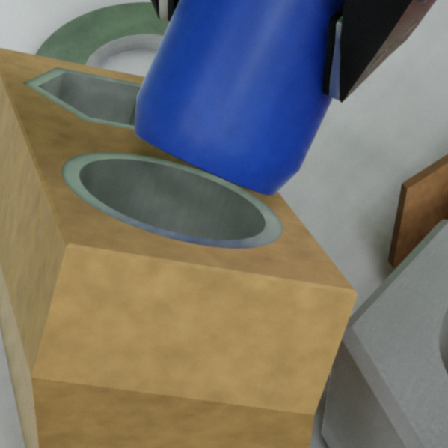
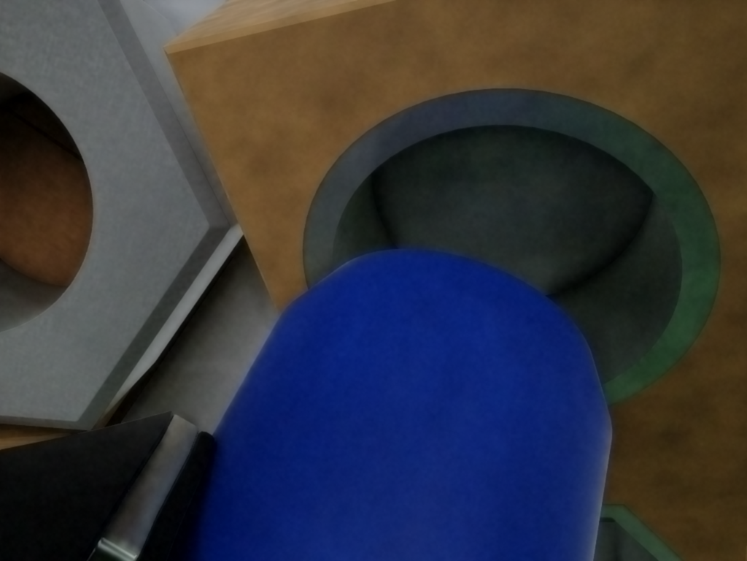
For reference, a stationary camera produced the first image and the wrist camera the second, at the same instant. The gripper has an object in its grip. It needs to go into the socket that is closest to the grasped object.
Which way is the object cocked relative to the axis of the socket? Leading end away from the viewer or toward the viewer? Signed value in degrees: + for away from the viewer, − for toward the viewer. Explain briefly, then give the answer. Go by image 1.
If it were straight, the object would be seen about 73° from end-on
It's seen about 86° from end-on
Its rear end leans 86 - 73 = 13° away from the viewer, so its leading end points toward the viewer
Answer: -13
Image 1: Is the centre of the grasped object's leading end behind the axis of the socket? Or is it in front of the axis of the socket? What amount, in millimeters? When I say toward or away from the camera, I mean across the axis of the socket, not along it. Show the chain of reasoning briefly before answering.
Image 1: leading end at (203, 164), socket at (172, 197)
Image 2: leading end at (449, 348), socket at (497, 285)
Let g be the gap along the axis, d the offset away from image 1's camera, and s the offset to the right in image 1
s ≈ 4.6 mm
In image 1 it looks 9.4 mm out along the axis: 0.95 g + 0.32 d = 9.4
In image 2 it looks 8.6 mm out along the axis: 0.6 g + 0.8 d - 0.09 s = 8.6
Solving: g = 8.2 mm, d = 5.1 mm
Answer: 5.1 mm behind
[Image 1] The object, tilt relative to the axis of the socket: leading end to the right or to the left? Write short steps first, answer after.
Leading end at (203, 164)
30 mm back along its center line: (257, 45)
If it were straight, that would be at (240, 42)
The difference has a component of 18.0 px to the right
At about 4.39 px/mm, that's 18.0 / 4.39 = 4.1 mm
Its rear end leans asin(4.1 / 30) = 8° that way, so its leading end points to the left
Answer: left
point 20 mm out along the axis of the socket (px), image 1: (196, 117)
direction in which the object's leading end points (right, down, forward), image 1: [-0.41, 0.90, 0.14]
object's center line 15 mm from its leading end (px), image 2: (412, 450)
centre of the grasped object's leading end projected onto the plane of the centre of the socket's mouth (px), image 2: (456, 308)
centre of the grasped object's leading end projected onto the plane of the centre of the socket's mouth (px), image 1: (193, 196)
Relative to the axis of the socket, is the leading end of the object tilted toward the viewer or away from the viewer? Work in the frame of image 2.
toward
